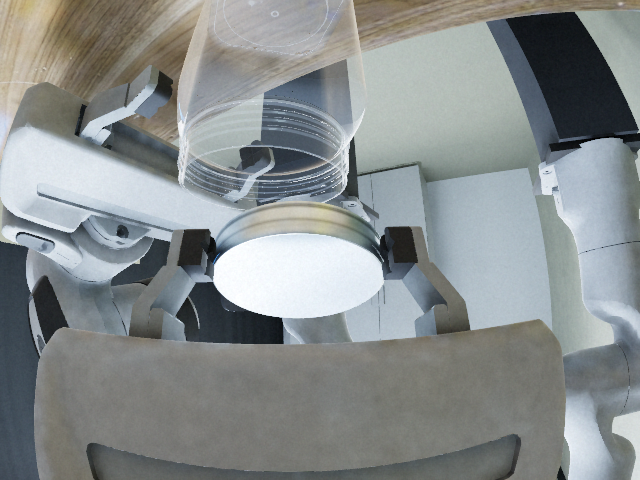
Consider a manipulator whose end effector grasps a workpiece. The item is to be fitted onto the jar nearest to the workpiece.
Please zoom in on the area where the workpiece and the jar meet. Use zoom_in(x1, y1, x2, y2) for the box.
zoom_in(140, 50, 460, 370)
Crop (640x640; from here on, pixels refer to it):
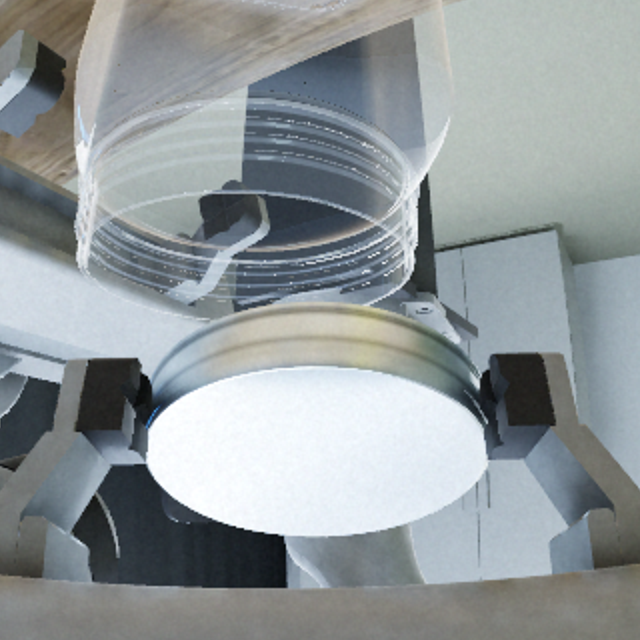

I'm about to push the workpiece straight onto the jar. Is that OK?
No. Swing the workpiece's rear end 2° to the right and 25° away from the viewer, pivoting on its leading end. Shift the workpiece 17 mm to the left and 21 mm toward the viewer. Then push it straight on.

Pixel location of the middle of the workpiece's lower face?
[316, 418]

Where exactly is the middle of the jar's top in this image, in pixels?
[245, 273]

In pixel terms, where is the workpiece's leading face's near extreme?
[329, 299]

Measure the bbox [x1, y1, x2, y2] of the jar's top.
[78, 190, 415, 322]

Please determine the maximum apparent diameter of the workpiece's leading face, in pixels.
338

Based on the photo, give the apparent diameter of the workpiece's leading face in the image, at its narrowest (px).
193

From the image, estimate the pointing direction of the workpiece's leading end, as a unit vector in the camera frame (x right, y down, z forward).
[-0.04, -0.80, 0.60]

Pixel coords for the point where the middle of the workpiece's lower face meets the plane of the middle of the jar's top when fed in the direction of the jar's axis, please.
[315, 303]

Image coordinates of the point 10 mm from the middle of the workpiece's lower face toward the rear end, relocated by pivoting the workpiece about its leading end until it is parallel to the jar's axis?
[317, 458]
